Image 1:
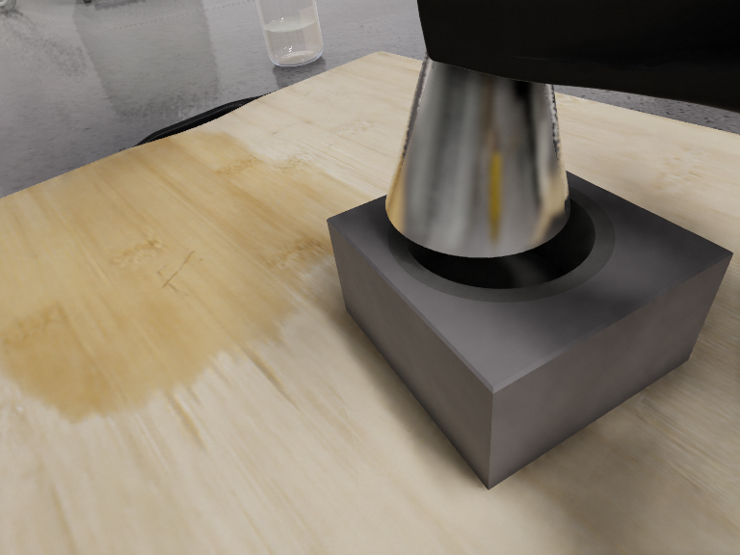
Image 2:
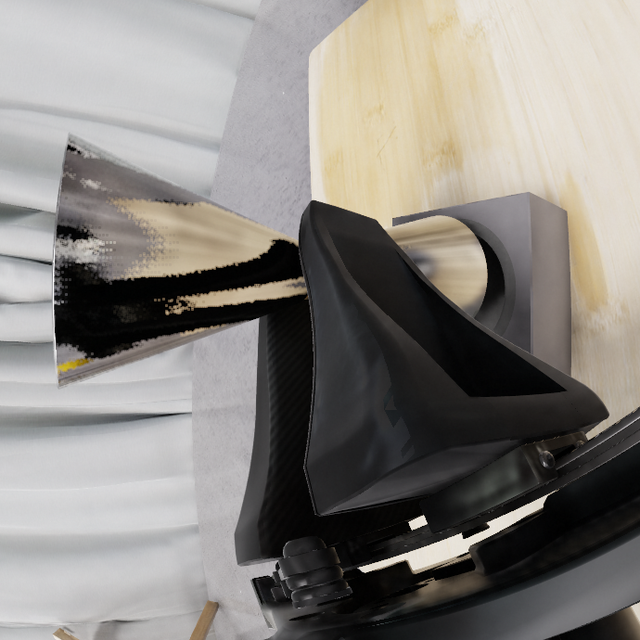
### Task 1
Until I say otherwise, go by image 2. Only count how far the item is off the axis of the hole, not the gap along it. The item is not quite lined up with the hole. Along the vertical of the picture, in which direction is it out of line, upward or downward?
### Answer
Upward
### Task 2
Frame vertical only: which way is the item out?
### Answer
Toward the top
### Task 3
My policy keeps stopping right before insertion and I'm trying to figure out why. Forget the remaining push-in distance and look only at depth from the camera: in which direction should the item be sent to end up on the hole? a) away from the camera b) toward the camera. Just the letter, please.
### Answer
b
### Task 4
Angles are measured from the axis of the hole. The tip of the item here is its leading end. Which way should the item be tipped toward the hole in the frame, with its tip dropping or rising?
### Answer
dropping
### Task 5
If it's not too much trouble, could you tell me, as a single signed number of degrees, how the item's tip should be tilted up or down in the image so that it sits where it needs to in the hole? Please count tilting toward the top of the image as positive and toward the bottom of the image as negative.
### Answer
-3°
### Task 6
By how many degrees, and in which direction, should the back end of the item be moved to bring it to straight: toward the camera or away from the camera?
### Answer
2°, away from the camera
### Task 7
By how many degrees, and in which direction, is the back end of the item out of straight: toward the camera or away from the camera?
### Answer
2°, toward the camera
